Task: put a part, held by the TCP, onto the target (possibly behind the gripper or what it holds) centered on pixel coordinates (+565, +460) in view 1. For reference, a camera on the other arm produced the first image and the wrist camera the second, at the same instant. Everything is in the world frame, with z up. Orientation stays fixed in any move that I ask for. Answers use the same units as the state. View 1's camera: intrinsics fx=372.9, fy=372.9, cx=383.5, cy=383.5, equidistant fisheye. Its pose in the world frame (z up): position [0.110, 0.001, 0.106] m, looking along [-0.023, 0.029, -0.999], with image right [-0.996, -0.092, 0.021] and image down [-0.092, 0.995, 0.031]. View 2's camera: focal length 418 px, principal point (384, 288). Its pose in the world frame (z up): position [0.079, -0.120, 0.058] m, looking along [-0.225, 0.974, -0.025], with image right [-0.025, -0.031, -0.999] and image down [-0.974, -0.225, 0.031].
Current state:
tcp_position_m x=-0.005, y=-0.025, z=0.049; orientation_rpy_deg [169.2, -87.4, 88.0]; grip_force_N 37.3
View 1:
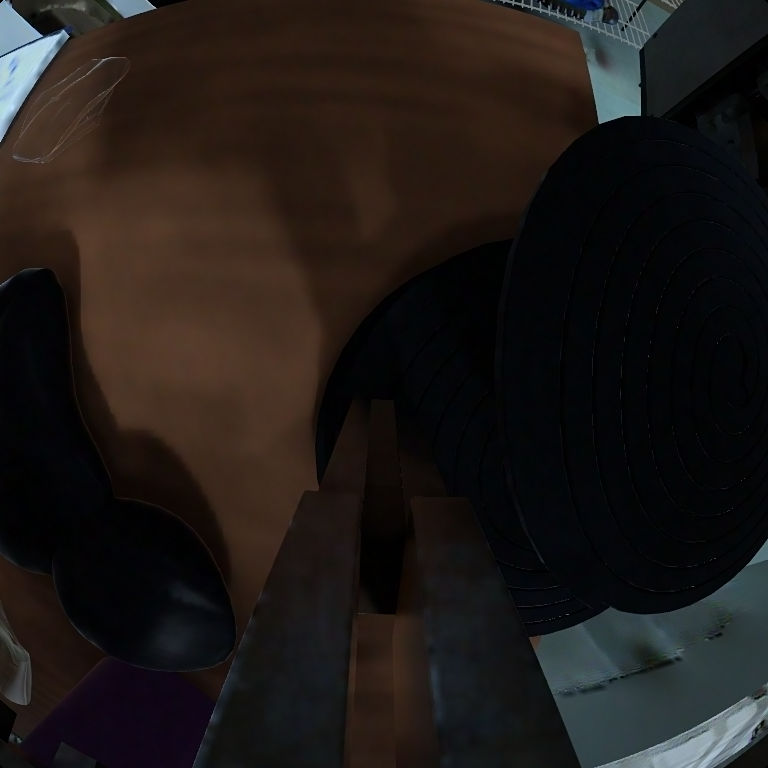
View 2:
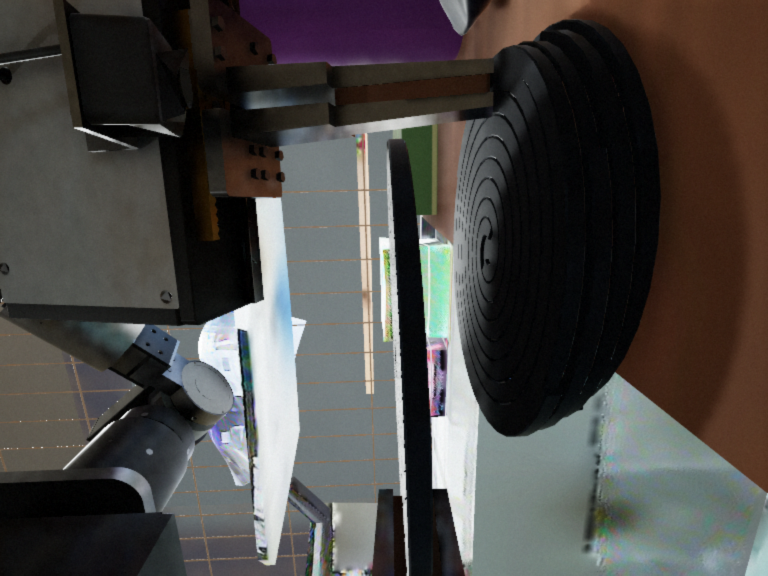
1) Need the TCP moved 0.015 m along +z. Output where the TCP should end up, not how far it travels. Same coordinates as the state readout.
x=-0.005, y=-0.025, z=0.064
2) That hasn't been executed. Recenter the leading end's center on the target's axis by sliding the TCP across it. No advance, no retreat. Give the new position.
x=0.022, y=0.001, z=0.049
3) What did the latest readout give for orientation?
[169.2, -87.4, 88.0]
